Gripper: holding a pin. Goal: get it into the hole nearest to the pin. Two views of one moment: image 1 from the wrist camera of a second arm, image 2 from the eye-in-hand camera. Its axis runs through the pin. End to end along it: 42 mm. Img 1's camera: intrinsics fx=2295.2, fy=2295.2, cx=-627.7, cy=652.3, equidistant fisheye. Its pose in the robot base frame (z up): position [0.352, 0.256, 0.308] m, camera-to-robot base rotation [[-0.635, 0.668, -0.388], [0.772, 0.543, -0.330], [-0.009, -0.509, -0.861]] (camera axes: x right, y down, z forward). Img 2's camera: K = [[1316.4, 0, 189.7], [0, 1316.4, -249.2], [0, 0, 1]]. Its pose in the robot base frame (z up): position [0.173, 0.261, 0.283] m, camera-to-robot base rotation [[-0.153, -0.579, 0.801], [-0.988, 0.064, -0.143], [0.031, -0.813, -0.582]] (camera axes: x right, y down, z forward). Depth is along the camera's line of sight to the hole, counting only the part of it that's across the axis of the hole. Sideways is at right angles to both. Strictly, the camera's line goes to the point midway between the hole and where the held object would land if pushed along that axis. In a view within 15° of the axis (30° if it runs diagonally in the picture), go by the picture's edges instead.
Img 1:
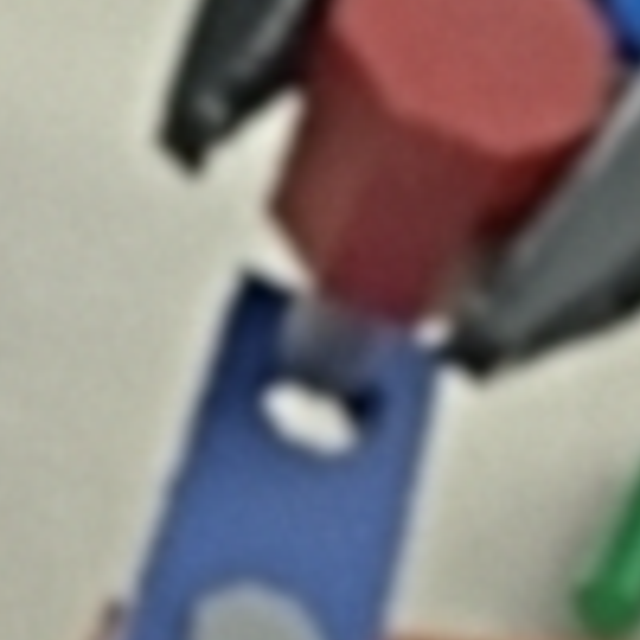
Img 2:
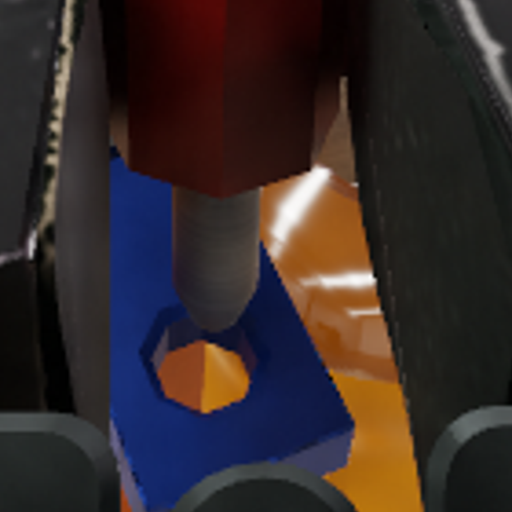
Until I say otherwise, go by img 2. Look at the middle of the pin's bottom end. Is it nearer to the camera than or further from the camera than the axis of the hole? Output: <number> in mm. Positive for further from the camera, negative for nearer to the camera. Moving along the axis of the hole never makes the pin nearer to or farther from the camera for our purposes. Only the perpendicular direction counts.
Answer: 2.2

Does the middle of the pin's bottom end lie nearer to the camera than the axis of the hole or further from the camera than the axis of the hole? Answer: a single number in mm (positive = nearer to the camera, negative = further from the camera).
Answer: -2.2

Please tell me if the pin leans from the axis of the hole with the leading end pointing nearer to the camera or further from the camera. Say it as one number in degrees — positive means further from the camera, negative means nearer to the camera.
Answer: -9

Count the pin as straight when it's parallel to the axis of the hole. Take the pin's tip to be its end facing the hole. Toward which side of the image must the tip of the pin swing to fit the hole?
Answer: Left
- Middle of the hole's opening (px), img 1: [324, 393]
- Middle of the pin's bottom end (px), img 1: [313, 380]
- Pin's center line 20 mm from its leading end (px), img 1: [384, 230]
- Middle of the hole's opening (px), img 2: [205, 354]
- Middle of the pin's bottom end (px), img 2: [214, 312]
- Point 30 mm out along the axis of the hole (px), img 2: [221, 119]
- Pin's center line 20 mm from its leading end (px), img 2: [218, 127]
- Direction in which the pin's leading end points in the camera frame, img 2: [-0.01, 0.90, 0.44]
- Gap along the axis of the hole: 2.7 mm
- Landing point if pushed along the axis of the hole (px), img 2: [212, 330]
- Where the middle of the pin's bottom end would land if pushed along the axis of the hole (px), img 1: [302, 402]
